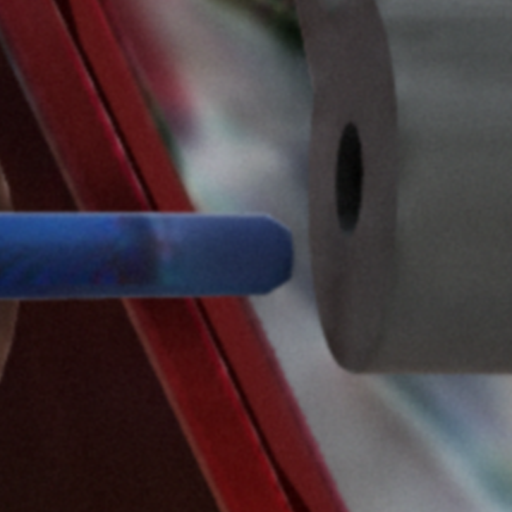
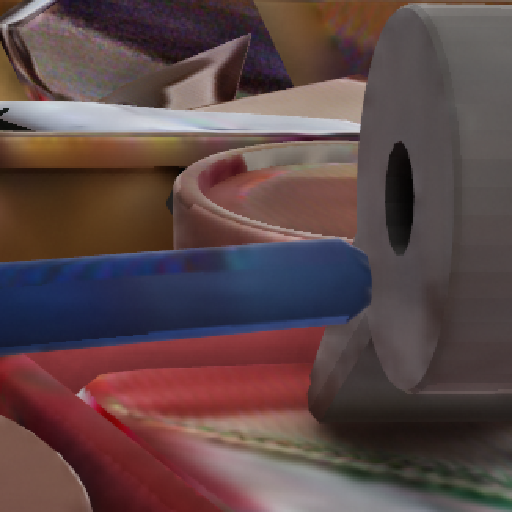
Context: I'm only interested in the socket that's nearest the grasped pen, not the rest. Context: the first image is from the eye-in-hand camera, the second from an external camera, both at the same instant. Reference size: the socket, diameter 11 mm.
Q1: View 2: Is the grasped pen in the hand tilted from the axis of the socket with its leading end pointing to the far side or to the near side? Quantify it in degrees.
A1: 1° to the near side
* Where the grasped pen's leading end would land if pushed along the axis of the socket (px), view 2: x=413, y=278
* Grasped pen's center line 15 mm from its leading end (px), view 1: x=134, y=255
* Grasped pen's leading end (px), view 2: x=365, y=278
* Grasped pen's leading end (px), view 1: x=289, y=254
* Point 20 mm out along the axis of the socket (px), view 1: x=137, y=176

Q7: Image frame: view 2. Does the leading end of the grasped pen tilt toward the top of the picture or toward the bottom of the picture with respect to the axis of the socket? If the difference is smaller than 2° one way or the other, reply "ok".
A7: Up

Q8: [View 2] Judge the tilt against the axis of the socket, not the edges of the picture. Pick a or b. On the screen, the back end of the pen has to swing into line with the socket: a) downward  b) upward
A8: b
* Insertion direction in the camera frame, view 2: [1.00, 0.00, 0.07]
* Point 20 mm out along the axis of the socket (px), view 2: x=189, y=198
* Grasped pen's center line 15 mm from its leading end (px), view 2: x=202, y=292
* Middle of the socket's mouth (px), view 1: x=348, y=179
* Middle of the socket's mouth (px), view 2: x=398, y=198

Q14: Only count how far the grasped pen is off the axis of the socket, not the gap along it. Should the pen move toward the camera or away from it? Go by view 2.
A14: away
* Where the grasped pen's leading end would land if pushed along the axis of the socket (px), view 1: x=334, y=254
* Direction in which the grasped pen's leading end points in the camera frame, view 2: [1.00, -0.08, 0.06]

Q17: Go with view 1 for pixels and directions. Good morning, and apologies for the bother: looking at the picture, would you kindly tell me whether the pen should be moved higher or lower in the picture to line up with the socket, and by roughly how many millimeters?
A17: Higher, by 7.2 mm

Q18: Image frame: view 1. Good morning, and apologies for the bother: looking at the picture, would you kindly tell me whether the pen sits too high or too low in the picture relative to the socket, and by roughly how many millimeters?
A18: Too low, by 7.2 mm
